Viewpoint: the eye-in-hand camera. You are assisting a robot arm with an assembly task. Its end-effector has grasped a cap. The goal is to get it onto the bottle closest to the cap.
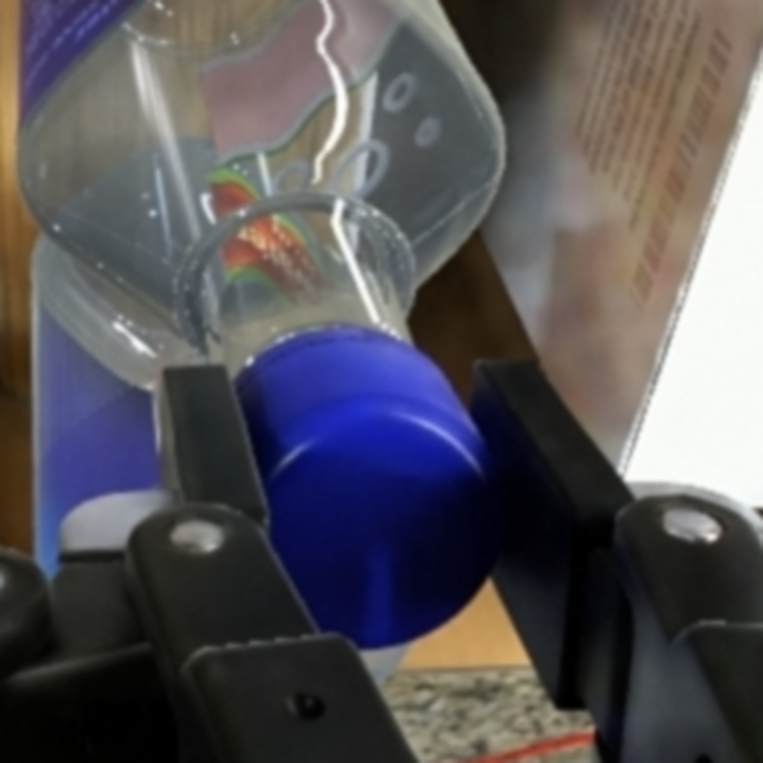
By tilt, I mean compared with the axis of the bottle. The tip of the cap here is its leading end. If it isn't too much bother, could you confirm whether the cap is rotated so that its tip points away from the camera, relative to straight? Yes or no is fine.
Yes

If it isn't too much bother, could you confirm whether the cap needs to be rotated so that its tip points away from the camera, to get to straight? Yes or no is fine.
No

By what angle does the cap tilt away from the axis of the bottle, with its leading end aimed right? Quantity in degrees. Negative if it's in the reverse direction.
-3.6

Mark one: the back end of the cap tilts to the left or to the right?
right

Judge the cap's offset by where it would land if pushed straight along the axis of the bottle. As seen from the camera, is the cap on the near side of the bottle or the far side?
far

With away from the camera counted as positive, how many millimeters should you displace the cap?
-1.7 mm

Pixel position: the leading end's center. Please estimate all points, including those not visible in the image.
(335, 447)

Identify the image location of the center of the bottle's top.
(320, 396)

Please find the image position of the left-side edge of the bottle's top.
(219, 421)

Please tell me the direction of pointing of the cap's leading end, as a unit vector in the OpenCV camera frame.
[-0.06, -0.29, 0.96]

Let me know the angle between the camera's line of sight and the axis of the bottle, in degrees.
42.0 degrees

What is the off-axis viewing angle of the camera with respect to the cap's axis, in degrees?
26.8 degrees

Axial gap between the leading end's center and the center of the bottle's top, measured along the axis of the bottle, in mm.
7.3 mm

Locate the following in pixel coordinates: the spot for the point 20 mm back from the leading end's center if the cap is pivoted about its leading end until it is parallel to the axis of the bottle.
(367, 574)

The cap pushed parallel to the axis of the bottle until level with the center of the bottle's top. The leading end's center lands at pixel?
(325, 406)
